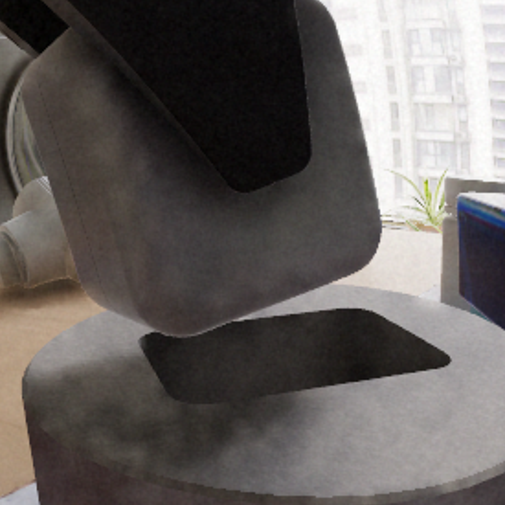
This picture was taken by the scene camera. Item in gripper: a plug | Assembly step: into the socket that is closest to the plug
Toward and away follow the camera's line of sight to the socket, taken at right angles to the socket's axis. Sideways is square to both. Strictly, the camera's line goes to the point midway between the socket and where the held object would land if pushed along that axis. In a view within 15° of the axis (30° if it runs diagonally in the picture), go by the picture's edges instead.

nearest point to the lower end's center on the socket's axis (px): [290, 292]
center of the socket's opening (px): [290, 346]
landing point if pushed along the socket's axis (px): [241, 345]
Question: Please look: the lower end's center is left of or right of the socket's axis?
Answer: left
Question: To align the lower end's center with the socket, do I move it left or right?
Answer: right
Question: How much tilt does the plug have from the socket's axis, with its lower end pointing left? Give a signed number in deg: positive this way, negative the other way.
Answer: -9
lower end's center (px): [239, 291]
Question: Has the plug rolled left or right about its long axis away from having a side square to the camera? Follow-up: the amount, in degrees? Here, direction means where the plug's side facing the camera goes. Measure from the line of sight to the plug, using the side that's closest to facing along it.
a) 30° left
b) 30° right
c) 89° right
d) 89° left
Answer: b
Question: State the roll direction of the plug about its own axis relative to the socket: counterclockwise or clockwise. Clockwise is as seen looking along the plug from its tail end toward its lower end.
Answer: counterclockwise
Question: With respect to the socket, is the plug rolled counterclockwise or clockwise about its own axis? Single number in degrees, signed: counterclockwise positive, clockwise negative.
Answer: 14
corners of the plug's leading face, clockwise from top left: [103, 315], [280, 252], [382, 269], [176, 350]
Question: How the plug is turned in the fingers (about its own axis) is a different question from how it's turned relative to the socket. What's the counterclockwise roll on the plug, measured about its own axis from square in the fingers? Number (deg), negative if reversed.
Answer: 15
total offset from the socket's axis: 7.7 mm
